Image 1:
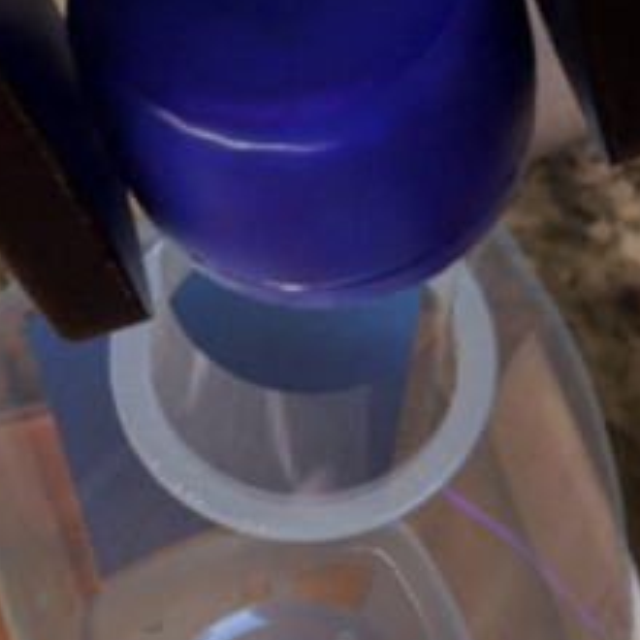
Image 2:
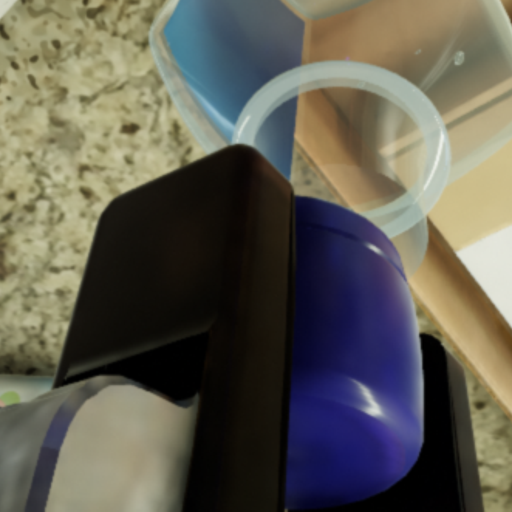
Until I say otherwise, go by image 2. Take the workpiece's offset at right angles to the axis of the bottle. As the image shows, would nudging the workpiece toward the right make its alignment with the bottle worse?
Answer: No
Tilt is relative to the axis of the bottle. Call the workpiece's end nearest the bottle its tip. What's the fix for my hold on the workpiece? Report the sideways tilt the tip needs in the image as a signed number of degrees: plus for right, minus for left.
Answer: 3°
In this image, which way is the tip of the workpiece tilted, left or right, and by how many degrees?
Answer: Left, 3 degrees
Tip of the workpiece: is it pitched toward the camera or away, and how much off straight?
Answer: Toward, 12°
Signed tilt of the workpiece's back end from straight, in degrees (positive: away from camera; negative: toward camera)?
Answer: +12°
